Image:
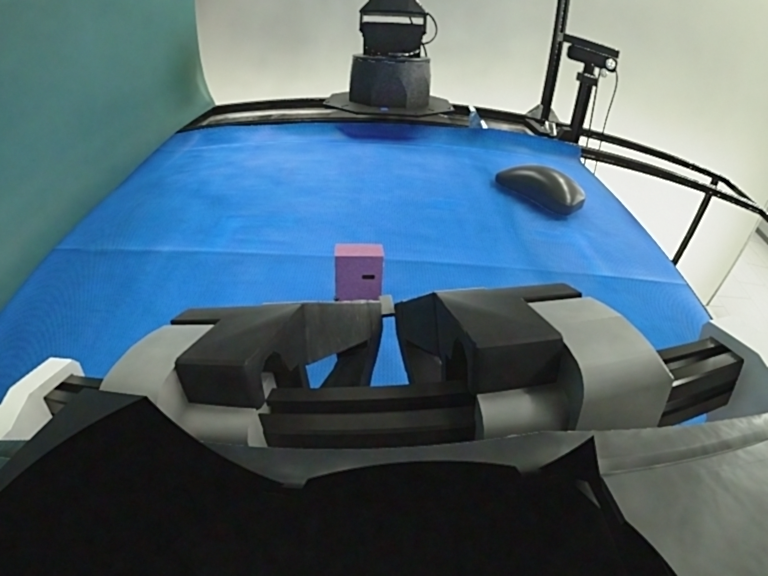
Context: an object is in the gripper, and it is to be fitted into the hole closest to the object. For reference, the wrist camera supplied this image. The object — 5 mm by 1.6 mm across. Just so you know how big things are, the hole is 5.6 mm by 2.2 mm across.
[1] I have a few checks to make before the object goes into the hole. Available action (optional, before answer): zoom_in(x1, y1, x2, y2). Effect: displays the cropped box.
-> zoom_in(330, 250, 430, 350)
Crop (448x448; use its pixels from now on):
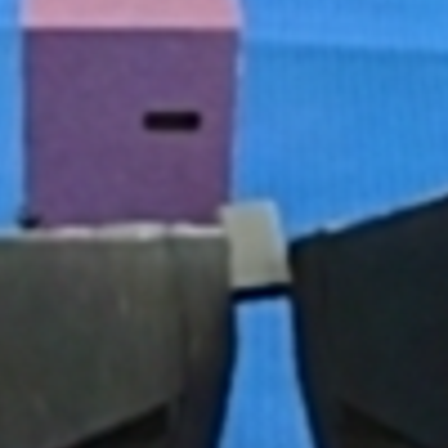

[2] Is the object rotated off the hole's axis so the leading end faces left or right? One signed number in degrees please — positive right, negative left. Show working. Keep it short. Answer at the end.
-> Leading end at [245, 211]
10 mm back along its center line: [257, 272]
If it were straight, that would be at [256, 275]
The difference has a component of 1.3 px right
At about 12.23 px/mm, that's 1.3 / 12.23 = 0.1 mm
Its tail end leans asin(0.1 / 10) = 1° that way, so its leading end points left
=> -1

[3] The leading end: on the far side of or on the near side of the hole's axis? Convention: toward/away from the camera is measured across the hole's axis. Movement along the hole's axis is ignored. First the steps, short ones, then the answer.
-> Leading end at [245, 211], hole at [171, 121]
Gap along the axis ≈ 23.8 mm
Pushed straight in, it lands at [224, 89]
Its miss has a component of 25.1 px to the near side
Scale that way ≈ 8.78 px/mm
Offset = 25.1 / 8.78 = 2.9 mm
=> Near side

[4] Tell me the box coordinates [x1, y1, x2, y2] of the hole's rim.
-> [144, 111, 199, 131]

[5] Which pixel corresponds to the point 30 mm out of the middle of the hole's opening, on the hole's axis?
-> [188, 287]

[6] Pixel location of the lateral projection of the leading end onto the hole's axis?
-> [184, 247]
